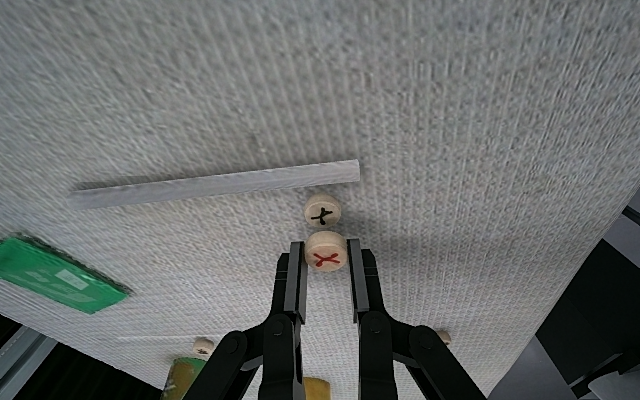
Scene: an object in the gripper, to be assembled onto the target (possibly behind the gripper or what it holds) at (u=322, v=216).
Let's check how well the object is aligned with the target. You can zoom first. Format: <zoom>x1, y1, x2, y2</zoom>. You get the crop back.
<zoom>280, 180, 390, 290</zoom>
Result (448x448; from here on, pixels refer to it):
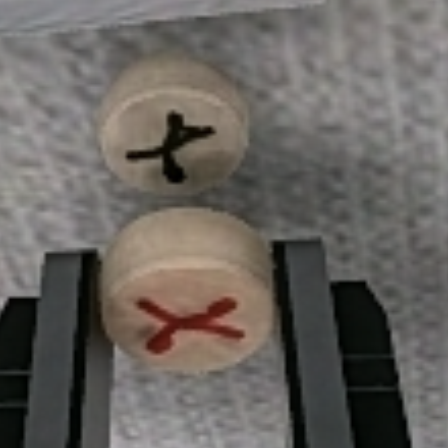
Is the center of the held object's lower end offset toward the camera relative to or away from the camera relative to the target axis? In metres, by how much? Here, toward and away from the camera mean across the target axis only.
Away, 0.0001 m
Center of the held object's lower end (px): (188, 260)
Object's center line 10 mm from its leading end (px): (188, 316)
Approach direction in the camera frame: [0.01, -0.62, 0.79]
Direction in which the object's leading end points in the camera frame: [0.02, -0.61, 0.79]
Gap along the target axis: 0.0239 m
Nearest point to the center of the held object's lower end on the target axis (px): (173, 260)
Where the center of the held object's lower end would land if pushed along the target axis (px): (186, 148)
